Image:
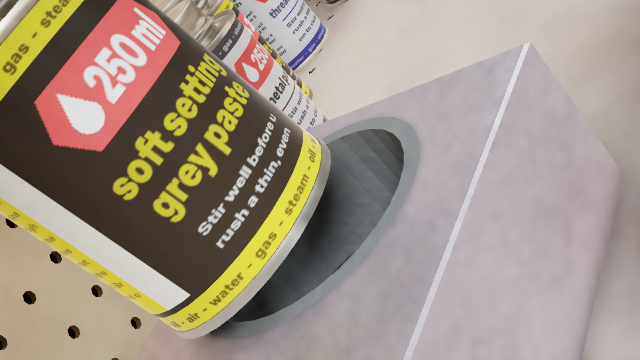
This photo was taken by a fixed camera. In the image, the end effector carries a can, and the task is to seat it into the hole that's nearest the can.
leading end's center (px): (250, 235)
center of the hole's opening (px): (302, 219)
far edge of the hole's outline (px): (267, 189)
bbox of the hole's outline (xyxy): [209, 129, 403, 322]
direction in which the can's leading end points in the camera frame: [0.74, 0.59, 0.33]
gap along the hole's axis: 9.4 mm
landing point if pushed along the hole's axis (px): (272, 256)
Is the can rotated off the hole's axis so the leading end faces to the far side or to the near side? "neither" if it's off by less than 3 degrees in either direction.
near side
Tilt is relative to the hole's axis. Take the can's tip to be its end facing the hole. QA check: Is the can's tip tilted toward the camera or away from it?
The tip is tilted 4.9° toward the camera.
